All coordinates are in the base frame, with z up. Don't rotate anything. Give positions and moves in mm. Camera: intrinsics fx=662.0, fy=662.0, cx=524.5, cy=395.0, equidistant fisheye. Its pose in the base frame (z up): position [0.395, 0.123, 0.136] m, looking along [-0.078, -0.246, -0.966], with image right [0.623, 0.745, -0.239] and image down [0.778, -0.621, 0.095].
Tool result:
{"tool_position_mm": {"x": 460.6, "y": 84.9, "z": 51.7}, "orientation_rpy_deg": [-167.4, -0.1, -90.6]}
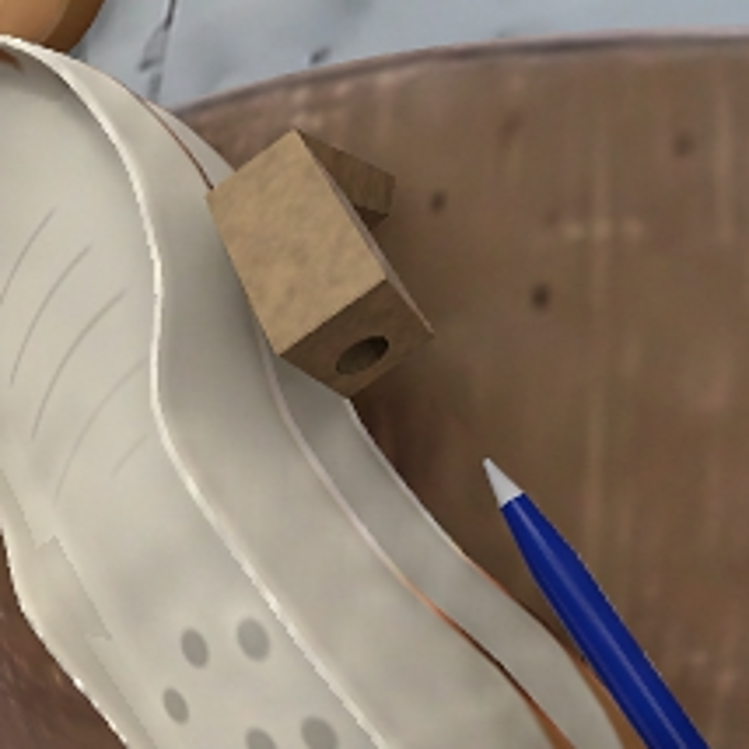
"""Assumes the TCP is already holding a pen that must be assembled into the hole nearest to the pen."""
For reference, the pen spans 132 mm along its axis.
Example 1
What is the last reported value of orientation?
[-167.4, -0.1, -90.6]
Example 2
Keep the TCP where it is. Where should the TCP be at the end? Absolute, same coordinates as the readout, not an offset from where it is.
{"x": 460.6, "y": 84.9, "z": 51.7}
